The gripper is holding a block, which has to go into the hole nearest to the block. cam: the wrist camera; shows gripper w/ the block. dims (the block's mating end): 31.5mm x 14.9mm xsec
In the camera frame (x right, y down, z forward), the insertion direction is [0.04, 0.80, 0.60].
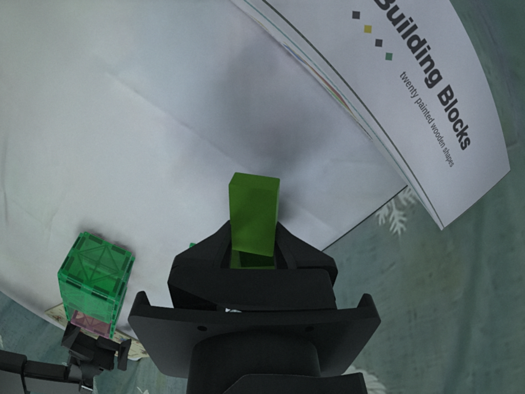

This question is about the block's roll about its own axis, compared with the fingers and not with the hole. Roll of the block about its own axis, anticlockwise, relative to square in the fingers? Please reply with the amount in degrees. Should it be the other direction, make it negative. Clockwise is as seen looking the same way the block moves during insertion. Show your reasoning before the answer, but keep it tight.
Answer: Across its leading end, its midline runs from (233, 242) to (274, 249)
Square in the fingers, that would run from (233, 245) to (274, 246)
So it's rolled about 12° clockwise
=> -12

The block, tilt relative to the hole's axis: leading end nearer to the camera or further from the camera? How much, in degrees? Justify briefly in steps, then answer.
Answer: If it were straight, the block would be seen about 43° from end-on
It's seen about 42° from end-on
Its tail end leans 43 - 42 = 1° nearer to the camera, so its leading end points further from the camera
=> Further, 1°

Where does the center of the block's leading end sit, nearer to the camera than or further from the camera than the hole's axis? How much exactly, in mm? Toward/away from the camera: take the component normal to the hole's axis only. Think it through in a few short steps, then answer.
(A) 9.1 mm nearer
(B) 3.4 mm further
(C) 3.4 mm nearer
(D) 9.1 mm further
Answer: Leading end at (253, 246), hole at (259, 257)
Gap along the axis ≈ 24.1 mm
Pushed straight in, it lands at (255, 266)
Its miss has a component of 8.6 px nearer to the camera
Scale that way ≈ 0.94 px/mm
Offset = 8.6 / 0.94 = 9.1 mm
=> A

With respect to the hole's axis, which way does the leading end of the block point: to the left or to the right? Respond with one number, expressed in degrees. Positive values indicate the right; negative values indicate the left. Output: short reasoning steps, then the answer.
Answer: Leading end at (253, 246)
50 mm back along its center line: (257, 192)
If it were straight, that would be at (248, 191)
The difference has a component of 9.0 px to the right
At about 1.62 px/mm, that's 9.0 / 1.62 = 5.6 mm
Its tail end leans asin(5.6 / 50) = 6° that way, so its leading end points to the left
=> -6

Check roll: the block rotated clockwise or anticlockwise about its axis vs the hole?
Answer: Clockwise

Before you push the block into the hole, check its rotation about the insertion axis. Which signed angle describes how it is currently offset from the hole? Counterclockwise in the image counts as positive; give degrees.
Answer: -11°

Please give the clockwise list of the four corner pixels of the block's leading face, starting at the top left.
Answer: (236, 235), (275, 242), (272, 257), (231, 249)

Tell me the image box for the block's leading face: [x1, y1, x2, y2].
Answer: [231, 235, 275, 257]

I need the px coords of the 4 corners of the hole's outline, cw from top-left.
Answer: (238, 248), (281, 246), (283, 265), (237, 267)

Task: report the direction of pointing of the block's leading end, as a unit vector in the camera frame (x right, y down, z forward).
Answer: [-0.07, 0.79, 0.61]

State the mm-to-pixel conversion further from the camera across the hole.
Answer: 0.9

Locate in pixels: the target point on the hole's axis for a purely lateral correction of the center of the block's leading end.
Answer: (258, 236)

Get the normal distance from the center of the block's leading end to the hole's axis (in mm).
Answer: 10.1 mm
